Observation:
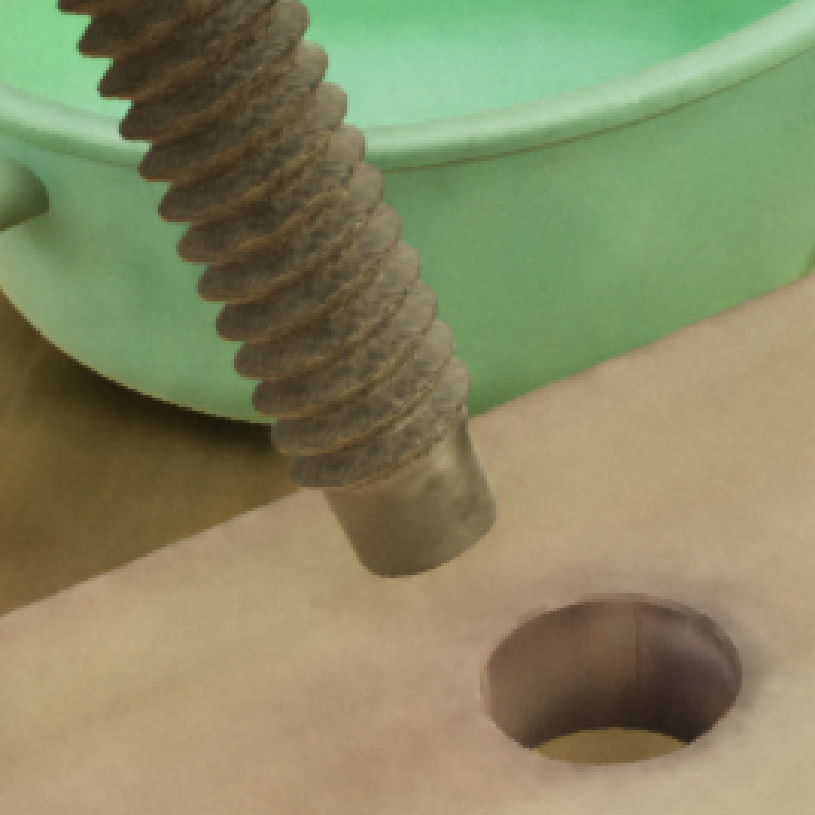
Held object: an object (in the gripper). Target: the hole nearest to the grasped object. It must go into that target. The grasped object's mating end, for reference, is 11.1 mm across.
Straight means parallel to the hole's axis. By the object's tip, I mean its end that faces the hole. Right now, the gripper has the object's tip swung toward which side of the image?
Right
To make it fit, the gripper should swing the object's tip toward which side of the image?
Left
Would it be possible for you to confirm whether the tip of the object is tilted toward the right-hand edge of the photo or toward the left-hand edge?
It is tilted toward the right-hand edge.
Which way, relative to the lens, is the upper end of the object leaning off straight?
Away from the lens
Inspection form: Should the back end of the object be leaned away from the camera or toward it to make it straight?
The back end should be leaned 11° toward the camera.
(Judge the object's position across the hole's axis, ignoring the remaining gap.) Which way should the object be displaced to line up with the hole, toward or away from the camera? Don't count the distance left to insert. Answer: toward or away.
toward
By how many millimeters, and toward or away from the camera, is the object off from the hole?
3.8 mm away from the camera.
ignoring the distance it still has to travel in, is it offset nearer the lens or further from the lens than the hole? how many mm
further from the lens, 3.8 mm
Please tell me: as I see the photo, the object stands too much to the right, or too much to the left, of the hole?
Too much to the left
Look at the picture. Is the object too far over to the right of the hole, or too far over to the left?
left
